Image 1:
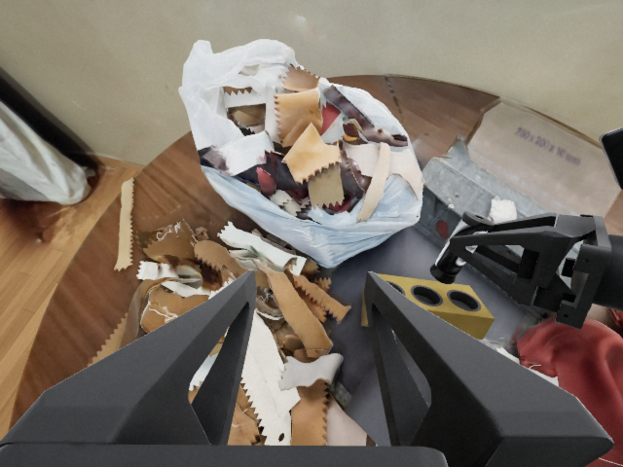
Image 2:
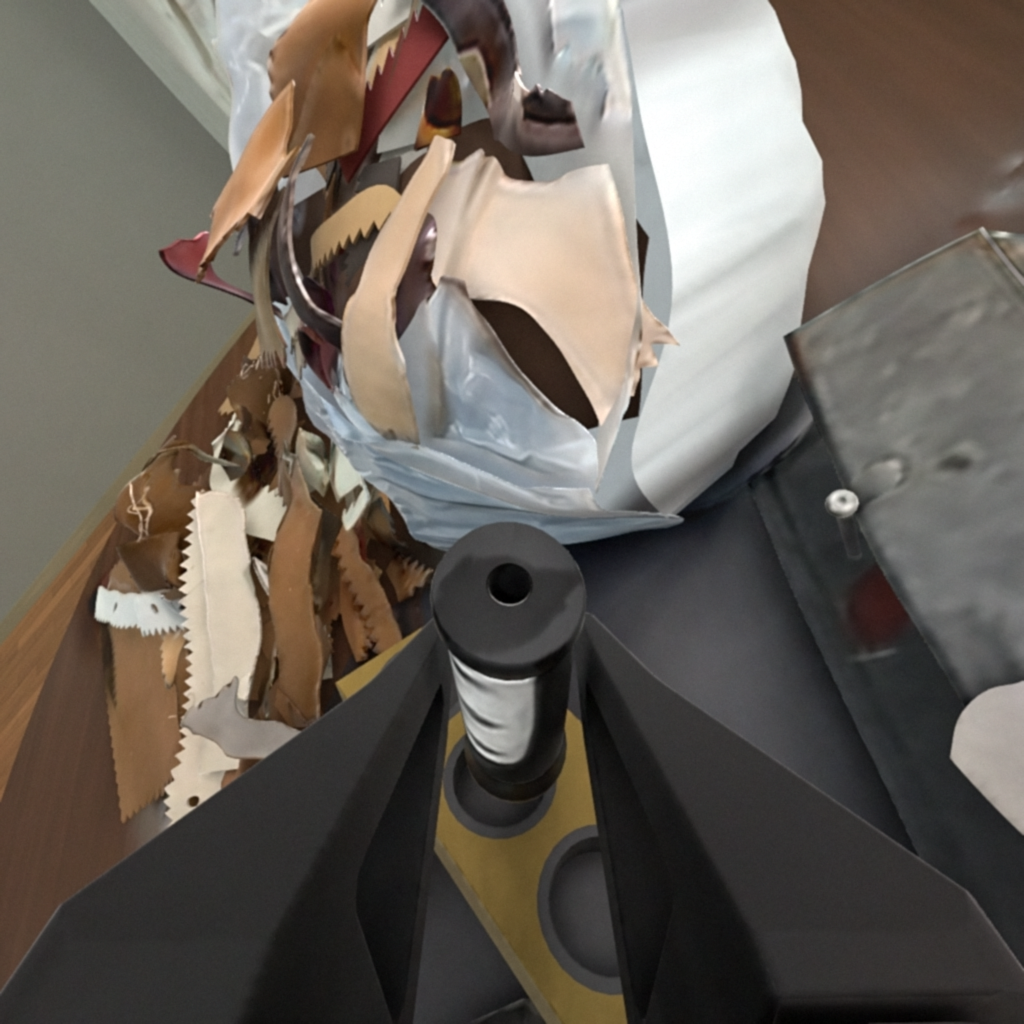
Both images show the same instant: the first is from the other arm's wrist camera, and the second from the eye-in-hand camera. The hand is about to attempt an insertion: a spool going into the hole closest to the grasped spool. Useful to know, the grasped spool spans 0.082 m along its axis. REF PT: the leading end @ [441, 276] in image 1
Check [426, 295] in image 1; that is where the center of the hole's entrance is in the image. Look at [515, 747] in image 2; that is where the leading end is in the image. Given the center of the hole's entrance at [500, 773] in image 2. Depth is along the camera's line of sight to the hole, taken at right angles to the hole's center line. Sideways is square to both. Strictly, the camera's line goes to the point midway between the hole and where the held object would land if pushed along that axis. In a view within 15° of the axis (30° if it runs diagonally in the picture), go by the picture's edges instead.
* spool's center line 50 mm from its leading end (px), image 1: [463, 242]
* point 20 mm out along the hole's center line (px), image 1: [431, 282]
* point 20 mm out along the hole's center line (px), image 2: [498, 744]
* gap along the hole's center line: 31.0 mm
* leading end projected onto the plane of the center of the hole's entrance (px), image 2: [516, 792]
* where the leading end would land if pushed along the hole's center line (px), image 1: [432, 295]
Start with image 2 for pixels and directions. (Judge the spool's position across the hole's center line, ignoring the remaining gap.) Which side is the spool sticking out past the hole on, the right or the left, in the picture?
right
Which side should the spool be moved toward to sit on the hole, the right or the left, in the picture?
left
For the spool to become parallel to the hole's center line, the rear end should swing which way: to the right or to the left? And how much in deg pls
0°
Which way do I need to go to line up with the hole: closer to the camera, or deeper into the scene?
Deeper into the scene.
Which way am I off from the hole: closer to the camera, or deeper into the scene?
Closer to the camera.
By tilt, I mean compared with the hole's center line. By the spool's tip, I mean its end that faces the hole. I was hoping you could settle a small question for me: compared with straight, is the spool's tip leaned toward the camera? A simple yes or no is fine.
No
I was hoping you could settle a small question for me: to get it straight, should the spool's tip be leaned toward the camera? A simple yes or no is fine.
Yes
